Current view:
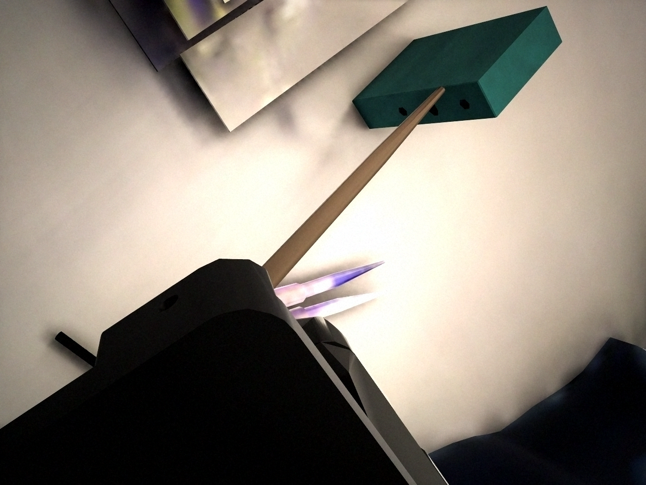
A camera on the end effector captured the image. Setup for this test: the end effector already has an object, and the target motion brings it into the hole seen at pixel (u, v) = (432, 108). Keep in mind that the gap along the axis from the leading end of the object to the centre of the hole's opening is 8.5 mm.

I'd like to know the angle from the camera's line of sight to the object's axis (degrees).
52 degrees

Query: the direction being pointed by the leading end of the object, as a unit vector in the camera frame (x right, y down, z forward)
[0.62, -0.69, 0.37]

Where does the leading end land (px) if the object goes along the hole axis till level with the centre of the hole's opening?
(456, 74)

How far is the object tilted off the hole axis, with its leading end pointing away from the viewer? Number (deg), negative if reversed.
1

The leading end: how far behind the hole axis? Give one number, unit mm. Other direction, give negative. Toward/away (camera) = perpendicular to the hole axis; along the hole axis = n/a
-23.0

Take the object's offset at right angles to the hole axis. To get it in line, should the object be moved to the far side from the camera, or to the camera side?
To the far side from the camera, 23.0 mm.
